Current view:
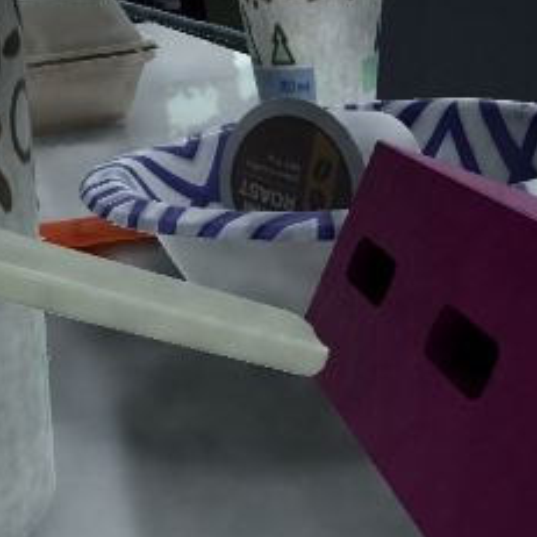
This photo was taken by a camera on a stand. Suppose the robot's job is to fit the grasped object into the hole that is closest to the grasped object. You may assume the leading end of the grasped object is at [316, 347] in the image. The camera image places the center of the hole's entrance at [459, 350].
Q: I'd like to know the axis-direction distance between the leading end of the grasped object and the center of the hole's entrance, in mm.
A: 17.2 mm

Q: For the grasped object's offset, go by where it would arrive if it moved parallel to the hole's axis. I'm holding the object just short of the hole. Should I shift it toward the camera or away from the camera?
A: I should shift it away from the camera.

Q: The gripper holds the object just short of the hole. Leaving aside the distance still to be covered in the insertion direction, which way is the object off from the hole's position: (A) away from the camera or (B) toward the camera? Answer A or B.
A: B

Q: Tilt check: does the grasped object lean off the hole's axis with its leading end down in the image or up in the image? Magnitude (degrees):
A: up, 1°

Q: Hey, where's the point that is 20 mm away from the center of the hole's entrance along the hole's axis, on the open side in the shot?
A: [300, 303]

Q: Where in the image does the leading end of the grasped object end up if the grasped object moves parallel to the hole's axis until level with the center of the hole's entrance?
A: [453, 386]

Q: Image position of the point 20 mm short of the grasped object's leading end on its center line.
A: [137, 299]
